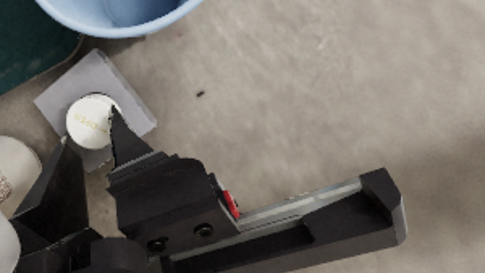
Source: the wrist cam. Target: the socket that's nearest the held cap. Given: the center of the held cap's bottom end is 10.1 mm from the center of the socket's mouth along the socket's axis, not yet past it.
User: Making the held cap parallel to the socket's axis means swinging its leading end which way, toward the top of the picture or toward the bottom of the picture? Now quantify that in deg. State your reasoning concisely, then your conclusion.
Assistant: Leading end at x=97, y=118
10 mm back along its center line: x=92, y=122
If it were straight, that would be at x=94, y=120
The difference has a component of 1.4 px toward the bottom of the picture
At about 1.73 px/mm, that's 1.4 / 1.73 = 0.8 mm
Its rear end leans asin(0.8 / 10) = 5° that way, so its leading end points toward the top of the picture
Answer: down, 5 degrees
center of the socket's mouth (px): x=96, y=116
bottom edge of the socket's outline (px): x=95, y=141
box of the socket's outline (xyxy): [72, 92, 120, 141]
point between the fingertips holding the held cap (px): x=96, y=124
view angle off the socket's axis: 14 degrees
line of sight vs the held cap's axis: 21 degrees
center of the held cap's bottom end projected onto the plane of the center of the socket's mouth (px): x=101, y=116
